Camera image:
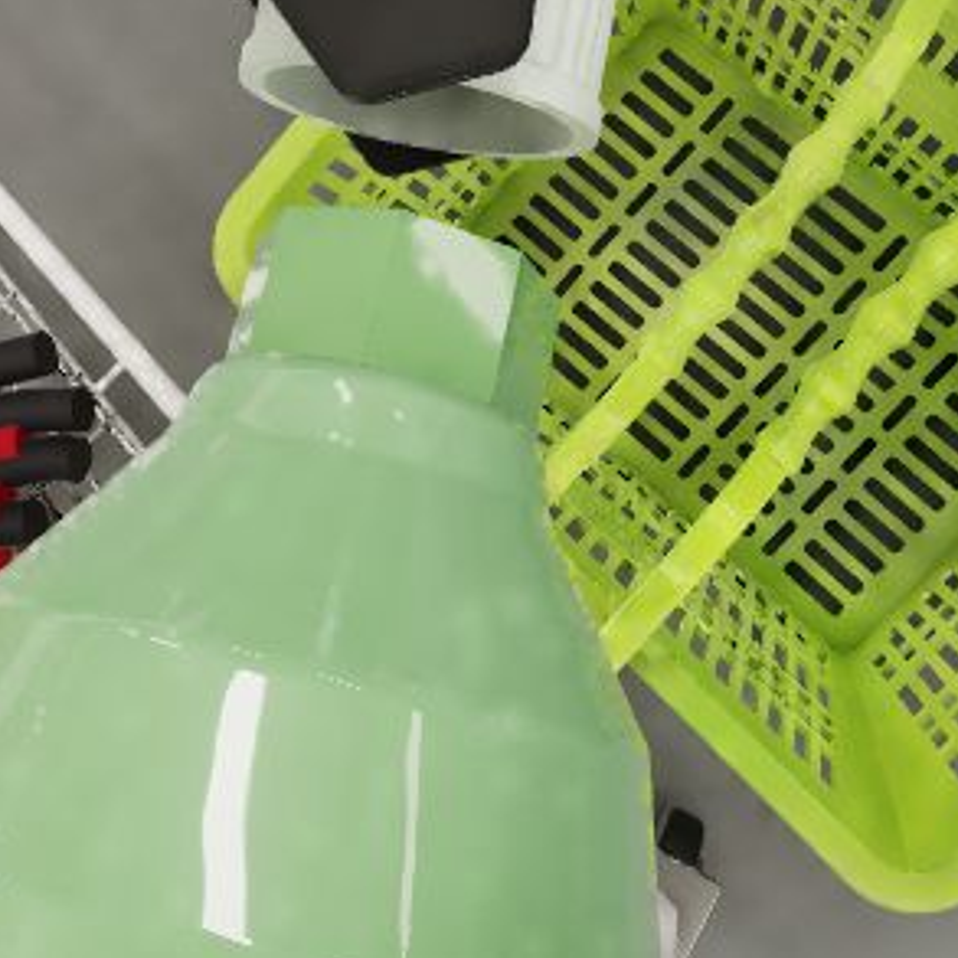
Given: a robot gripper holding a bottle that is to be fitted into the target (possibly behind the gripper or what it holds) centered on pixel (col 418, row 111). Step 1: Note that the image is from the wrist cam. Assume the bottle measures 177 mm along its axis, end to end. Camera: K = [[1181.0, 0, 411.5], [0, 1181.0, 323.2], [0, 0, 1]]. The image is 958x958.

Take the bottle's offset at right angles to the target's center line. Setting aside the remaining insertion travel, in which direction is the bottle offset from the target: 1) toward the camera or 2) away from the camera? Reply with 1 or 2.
1
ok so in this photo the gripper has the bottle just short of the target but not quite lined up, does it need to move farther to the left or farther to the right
farther to the left
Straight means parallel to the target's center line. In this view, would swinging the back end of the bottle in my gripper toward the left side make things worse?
Yes
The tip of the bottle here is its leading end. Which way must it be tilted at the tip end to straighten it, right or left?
left
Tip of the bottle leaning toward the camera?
No
